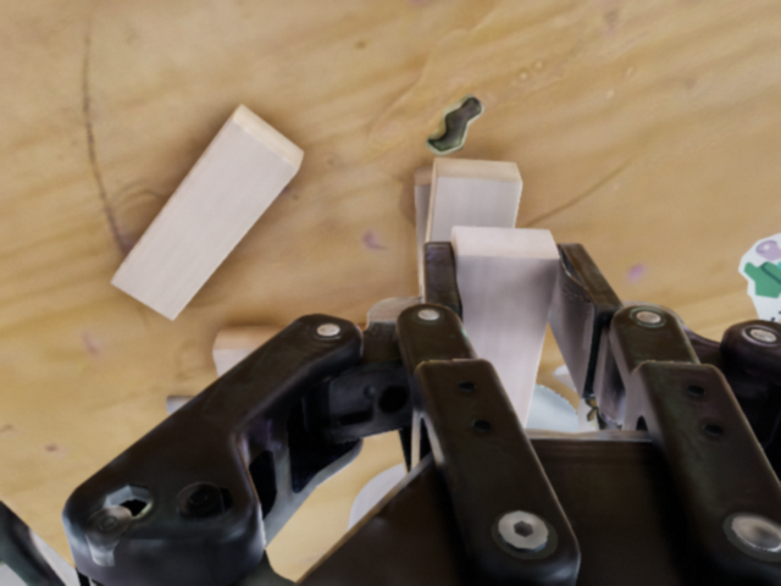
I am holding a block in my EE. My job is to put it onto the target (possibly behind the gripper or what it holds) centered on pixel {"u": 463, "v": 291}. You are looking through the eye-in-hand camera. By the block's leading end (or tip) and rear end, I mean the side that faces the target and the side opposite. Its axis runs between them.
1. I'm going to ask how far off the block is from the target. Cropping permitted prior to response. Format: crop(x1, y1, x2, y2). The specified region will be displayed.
crop(290, 100, 690, 500)
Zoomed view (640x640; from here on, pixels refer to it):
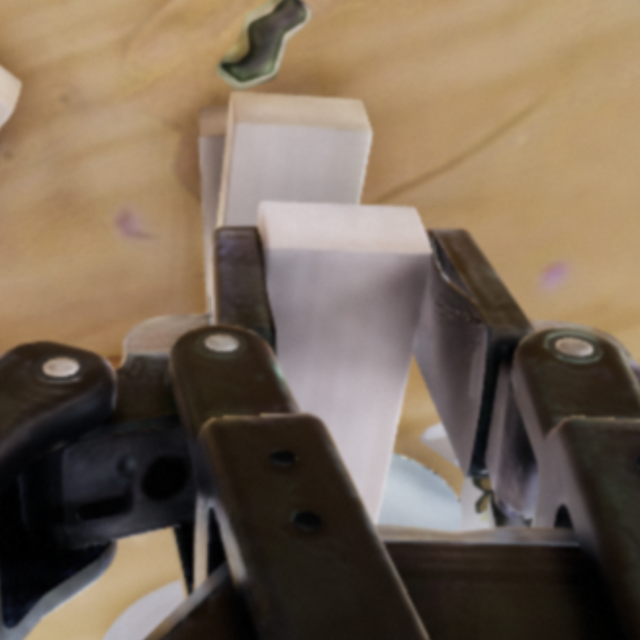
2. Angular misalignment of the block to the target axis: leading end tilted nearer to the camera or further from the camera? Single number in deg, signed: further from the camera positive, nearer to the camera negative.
0
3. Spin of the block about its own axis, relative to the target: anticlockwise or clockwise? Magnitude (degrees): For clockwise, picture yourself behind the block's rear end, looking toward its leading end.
Anticlockwise, 1 deg
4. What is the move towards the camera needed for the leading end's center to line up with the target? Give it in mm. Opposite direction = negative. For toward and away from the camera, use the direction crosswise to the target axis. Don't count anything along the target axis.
1.9
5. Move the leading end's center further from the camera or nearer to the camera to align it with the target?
Nearer
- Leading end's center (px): (309, 392)
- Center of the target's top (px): (276, 306)
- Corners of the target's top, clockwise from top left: (231, 120), (375, 130), (313, 457), (196, 450)
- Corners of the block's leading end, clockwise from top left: (259, 199), (416, 205), (350, 546), (224, 542)
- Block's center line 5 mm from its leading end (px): (313, 410)
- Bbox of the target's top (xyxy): [196, 120, 375, 457]
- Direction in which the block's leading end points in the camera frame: [0.01, -0.56, 0.83]
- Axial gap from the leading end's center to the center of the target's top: 25.2 mm
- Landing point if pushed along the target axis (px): (297, 311)
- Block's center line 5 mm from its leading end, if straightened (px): (312, 410)
